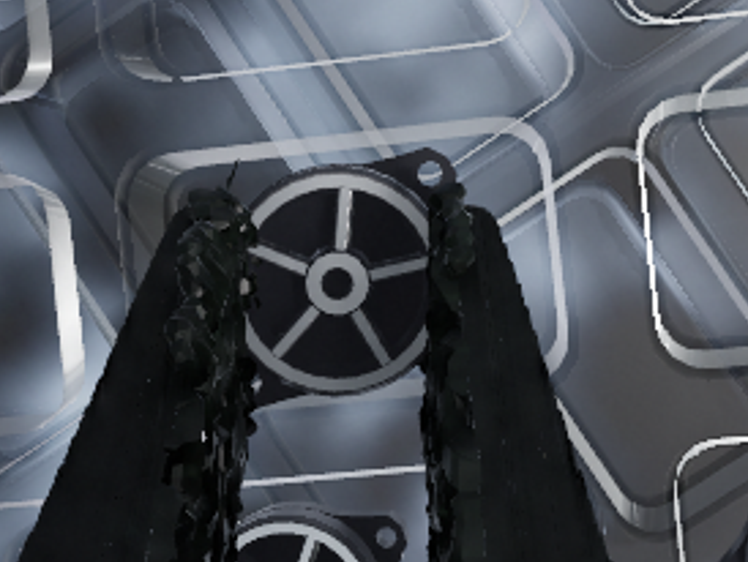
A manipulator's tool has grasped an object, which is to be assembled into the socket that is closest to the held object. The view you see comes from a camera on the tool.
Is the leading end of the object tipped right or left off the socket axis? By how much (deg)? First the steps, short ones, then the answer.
Leading end at (340, 276)
10 mm back along its center line: (335, 287)
If it were straight, that would be at (319, 280)
The difference has a component of 15.8 px right
At about 12.8 px/mm, that's 15.8 / 12.8 = 1.2 mm
Its rear end leans asin(1.2 / 10) = 7° that way, so its leading end points left
So: left, 7°
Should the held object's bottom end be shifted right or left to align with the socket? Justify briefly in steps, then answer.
Leading end at (340, 276), socket at (343, 268)
Gap along the axis ≈ 15.0 mm
Pushed straight in, it lands at (364, 270)
Its miss has a component of 21.5 px right
Scale that way ≈ 10.31 px/mm
Offset = 21.5 / 10.31 = 2.1 mm
So: left
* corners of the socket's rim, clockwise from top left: (116, 155), (546, 105), (576, 384), (145, 426)
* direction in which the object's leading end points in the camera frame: [-0.03, -0.06, 1.00]
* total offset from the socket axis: 2.1 mm
